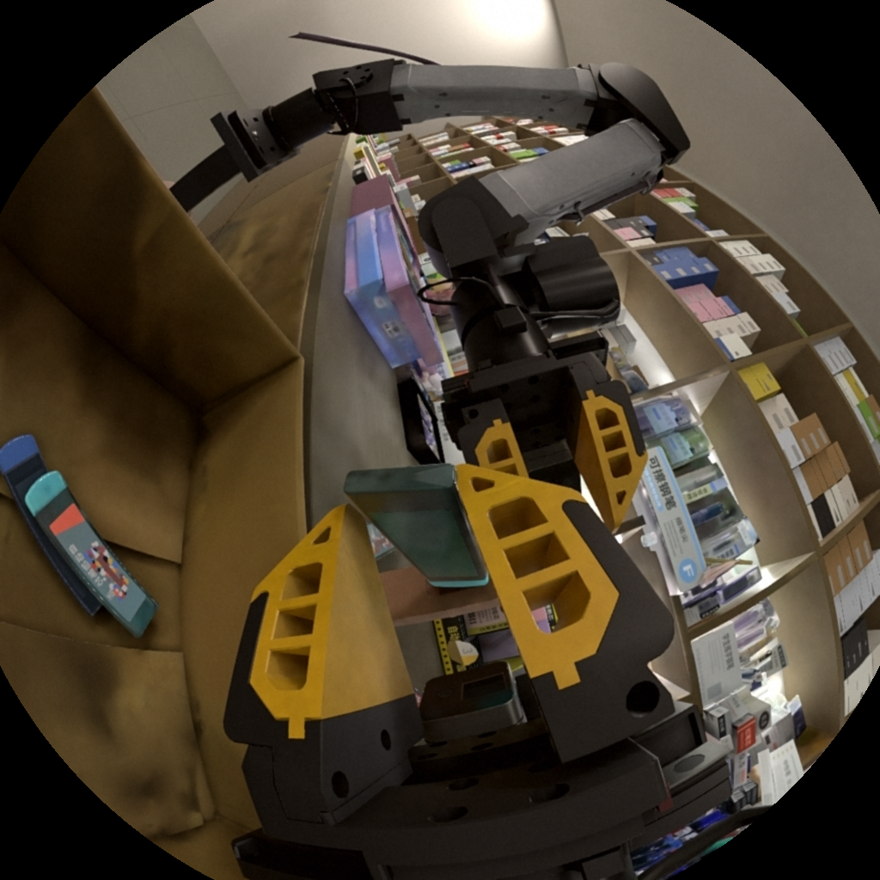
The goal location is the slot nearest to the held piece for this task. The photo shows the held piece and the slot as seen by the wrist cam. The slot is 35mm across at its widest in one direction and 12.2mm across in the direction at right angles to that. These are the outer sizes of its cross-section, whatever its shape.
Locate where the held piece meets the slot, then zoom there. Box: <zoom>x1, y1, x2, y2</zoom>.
<zoom>350, 450, 560, 660</zoom>
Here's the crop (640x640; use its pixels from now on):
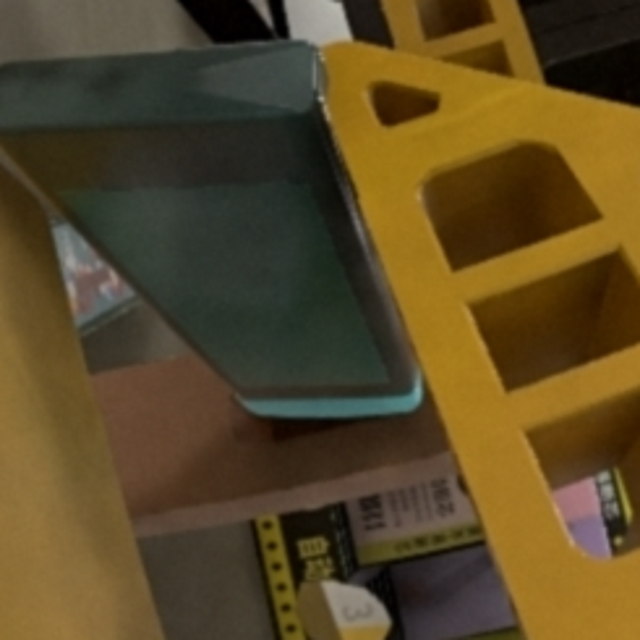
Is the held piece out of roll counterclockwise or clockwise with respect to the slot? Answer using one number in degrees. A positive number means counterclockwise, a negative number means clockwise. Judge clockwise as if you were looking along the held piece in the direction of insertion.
-11.1
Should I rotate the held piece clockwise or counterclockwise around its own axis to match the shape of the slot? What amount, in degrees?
11.1 degrees counterclockwise
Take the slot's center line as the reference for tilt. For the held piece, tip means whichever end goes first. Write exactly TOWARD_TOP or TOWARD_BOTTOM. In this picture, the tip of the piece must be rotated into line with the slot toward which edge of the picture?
TOWARD_TOP
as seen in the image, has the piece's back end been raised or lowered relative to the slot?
it's been raised.
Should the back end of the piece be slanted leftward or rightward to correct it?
It should be slanted leftward.
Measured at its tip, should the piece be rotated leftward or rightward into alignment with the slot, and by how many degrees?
Rightward, 5.6°
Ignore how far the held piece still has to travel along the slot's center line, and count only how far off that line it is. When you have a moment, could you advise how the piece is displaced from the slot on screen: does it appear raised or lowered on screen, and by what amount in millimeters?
Lowered, 0.9 mm
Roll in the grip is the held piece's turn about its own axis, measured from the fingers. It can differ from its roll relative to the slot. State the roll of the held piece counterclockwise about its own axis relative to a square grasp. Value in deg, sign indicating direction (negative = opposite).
-15.9
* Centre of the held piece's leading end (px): [337, 396]
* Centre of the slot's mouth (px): [316, 400]
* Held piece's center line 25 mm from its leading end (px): [314, 361]
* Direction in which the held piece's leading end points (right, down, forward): [0.20, 0.59, 0.78]
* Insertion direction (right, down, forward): [0.29, 0.52, 0.80]
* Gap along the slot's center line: 9.0 mm
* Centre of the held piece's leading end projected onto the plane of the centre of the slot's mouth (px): [348, 403]
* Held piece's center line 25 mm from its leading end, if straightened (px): [299, 371]
